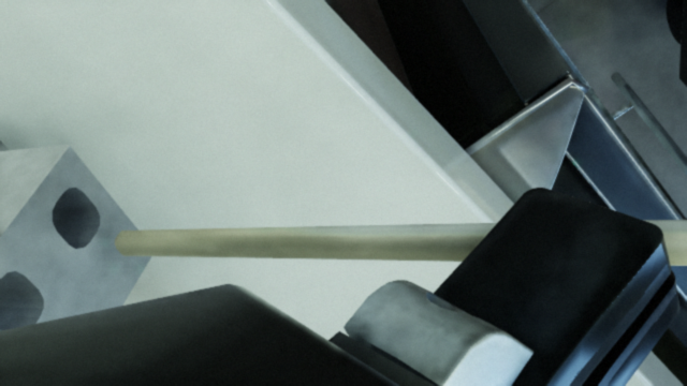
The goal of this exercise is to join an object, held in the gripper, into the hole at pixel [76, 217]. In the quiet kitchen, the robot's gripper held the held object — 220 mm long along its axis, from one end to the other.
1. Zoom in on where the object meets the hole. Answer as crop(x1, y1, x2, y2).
crop(0, 110, 260, 370)
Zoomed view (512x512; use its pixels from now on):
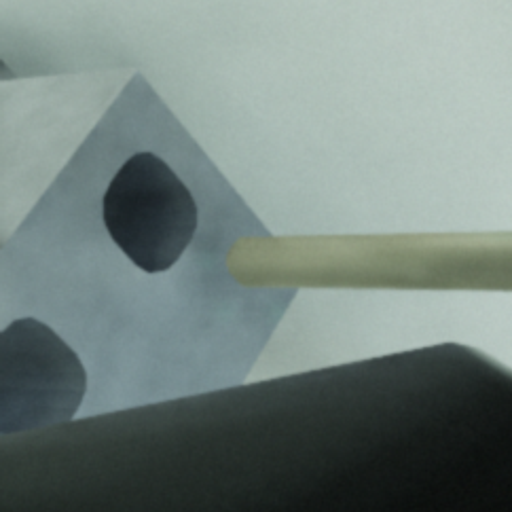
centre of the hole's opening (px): [151, 212]
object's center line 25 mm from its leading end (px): [446, 262]
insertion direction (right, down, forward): [-0.87, 0.04, 0.50]
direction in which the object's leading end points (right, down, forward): [-0.87, 0.03, 0.49]
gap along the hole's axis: 6.4 mm
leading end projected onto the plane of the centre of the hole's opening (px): [198, 262]
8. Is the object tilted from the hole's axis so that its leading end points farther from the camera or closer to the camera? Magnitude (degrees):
0°
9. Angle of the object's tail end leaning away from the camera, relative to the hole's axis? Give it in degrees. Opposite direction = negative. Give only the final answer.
0
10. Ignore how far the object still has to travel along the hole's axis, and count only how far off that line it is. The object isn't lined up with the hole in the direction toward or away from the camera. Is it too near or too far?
Too far
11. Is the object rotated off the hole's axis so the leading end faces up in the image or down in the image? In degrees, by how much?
up, 1°
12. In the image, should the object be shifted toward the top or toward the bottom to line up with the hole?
Toward the top
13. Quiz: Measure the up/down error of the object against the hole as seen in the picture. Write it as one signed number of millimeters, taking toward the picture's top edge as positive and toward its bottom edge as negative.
-5.2 mm
